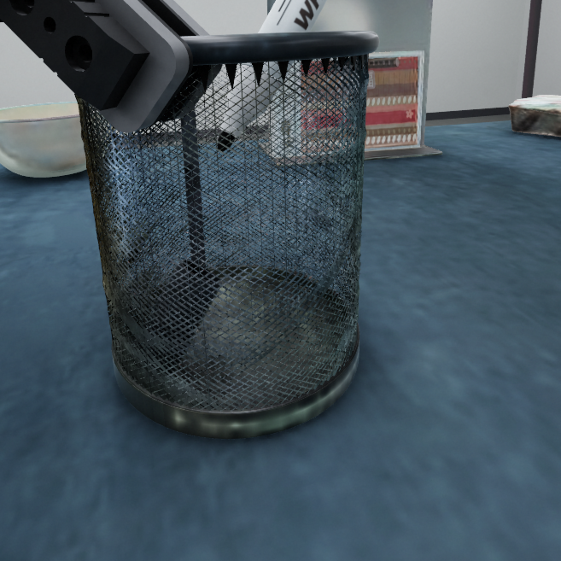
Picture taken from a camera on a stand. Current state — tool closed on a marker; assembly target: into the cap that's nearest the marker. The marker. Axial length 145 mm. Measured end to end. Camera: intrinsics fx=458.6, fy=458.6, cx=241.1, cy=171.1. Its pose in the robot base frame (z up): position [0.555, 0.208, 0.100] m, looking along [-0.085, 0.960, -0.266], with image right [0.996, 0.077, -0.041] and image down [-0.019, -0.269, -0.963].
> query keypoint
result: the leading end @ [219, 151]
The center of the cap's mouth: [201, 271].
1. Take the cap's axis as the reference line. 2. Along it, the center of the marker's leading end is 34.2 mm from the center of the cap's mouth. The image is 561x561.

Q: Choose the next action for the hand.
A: Shift the marker 12.3 mm right and 2.4 mm towards the camera. Then slide it straight in.
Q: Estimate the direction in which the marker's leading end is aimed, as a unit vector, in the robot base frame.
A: [-0.49, -0.29, -0.82]
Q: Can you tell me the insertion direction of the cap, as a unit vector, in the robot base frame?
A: [-0.49, -0.26, -0.83]
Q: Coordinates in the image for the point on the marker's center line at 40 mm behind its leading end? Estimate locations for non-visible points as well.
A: [282, 36]
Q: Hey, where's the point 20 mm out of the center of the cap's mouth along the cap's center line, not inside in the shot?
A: [233, 212]
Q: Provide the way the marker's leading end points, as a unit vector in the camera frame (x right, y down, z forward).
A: [-0.48, 0.88, -0.02]
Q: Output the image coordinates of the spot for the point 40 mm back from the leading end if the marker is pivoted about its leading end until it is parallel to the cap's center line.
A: [282, 35]
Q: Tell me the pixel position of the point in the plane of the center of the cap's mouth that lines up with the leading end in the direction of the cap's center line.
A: [166, 250]
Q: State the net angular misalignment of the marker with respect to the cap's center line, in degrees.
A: 2 degrees
